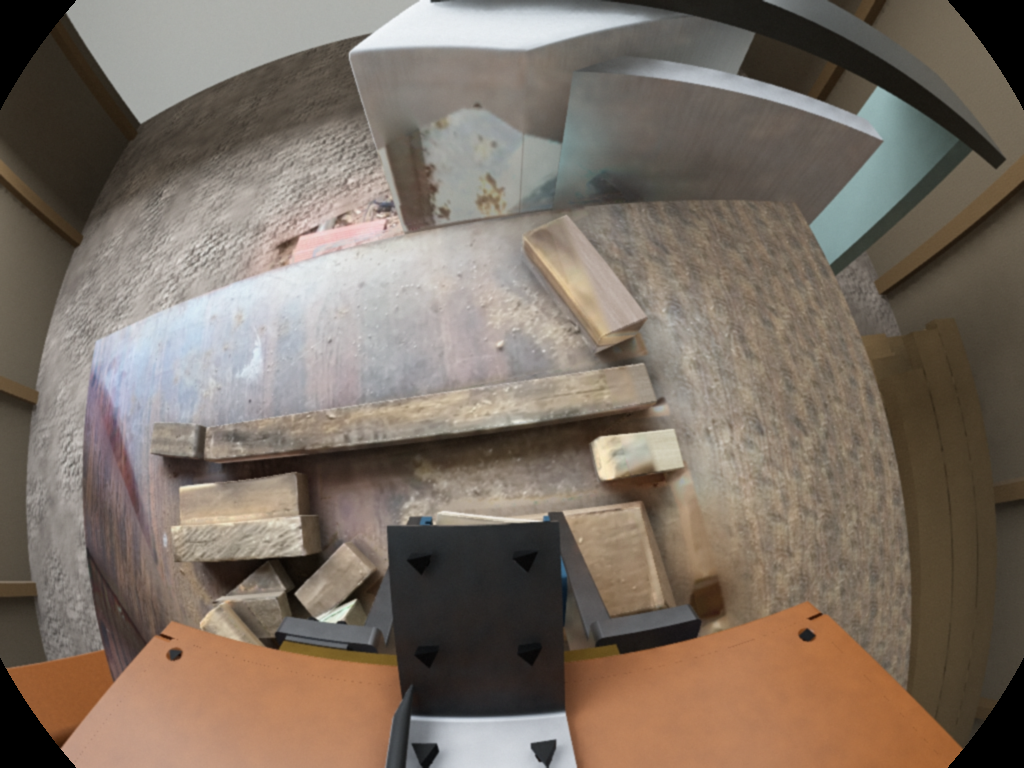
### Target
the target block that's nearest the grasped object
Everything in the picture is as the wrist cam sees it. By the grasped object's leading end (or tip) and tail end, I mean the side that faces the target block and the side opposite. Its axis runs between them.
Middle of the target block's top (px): (539, 578)
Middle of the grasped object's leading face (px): (490, 544)

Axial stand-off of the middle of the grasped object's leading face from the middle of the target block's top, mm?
Unclear when looking along the axis: about 12 to 33 mm. A look from the side would settle it.
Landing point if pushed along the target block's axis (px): (491, 540)

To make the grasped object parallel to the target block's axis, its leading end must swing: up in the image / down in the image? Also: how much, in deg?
Down, 1°

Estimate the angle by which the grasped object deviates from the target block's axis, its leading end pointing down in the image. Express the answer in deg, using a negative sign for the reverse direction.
-1

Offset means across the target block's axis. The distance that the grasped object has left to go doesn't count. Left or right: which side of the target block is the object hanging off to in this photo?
left

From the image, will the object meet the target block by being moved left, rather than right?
No

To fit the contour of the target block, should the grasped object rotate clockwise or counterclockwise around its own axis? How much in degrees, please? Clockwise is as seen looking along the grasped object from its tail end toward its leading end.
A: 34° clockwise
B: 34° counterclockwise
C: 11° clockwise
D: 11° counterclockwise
D

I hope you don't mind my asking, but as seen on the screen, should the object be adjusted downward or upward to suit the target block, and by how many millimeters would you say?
Downward, 18.5 mm
